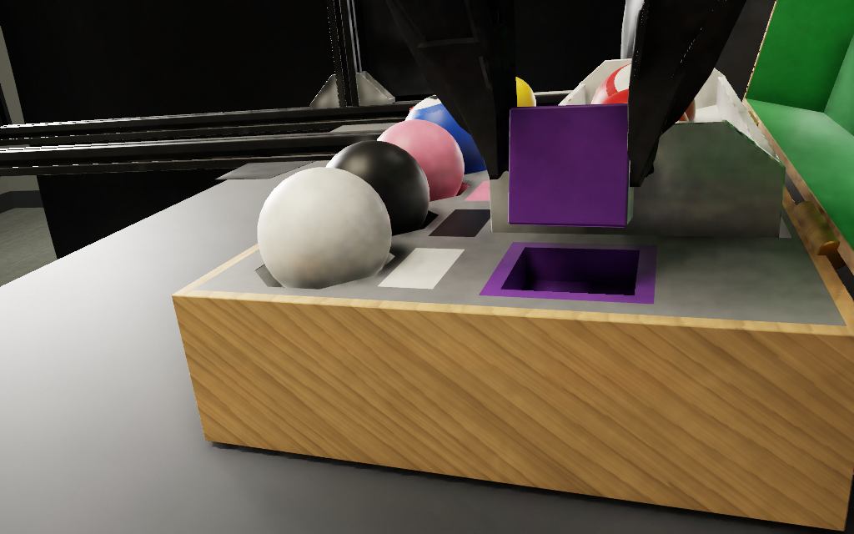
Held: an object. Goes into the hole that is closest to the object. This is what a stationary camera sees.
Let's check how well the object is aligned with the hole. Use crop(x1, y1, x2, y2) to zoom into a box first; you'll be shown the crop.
crop(440, 70, 700, 330)
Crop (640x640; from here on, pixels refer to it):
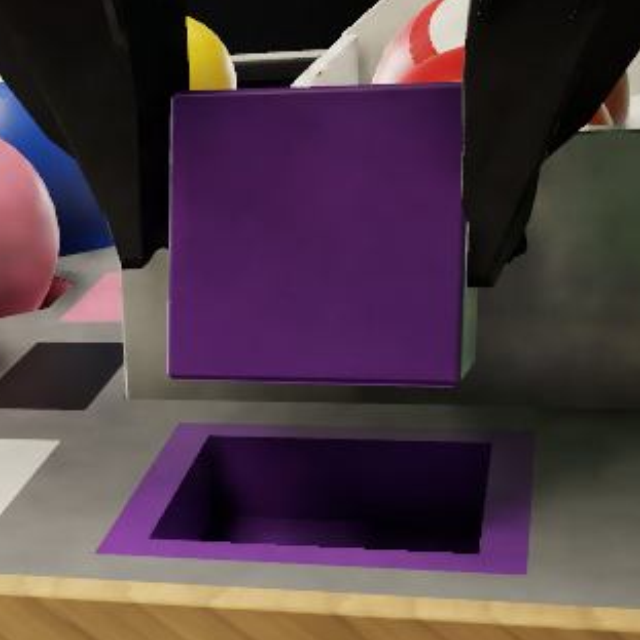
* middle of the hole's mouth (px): (327, 488)
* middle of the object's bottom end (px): (327, 373)
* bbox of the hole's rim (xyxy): [142, 435, 496, 555]
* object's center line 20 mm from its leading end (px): (334, 123)
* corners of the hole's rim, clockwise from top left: (208, 435), (496, 443), (476, 555), (142, 537)
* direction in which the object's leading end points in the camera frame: [0.00, 0.99, 0.14]
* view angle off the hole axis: 69 degrees
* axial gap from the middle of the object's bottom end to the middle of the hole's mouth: 9.9 mm
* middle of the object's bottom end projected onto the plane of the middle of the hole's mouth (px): (328, 487)

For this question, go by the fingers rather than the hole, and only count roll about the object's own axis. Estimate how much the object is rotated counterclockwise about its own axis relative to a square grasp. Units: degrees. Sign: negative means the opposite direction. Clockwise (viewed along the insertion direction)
1

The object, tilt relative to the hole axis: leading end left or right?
left

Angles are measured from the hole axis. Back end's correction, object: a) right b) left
b

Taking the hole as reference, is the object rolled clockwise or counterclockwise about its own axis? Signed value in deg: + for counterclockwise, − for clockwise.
1

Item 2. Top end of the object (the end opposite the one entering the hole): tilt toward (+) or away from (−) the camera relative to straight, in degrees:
-13°

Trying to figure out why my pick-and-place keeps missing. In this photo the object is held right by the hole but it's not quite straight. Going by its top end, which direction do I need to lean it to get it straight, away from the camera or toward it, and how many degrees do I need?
Toward the camera, 13°
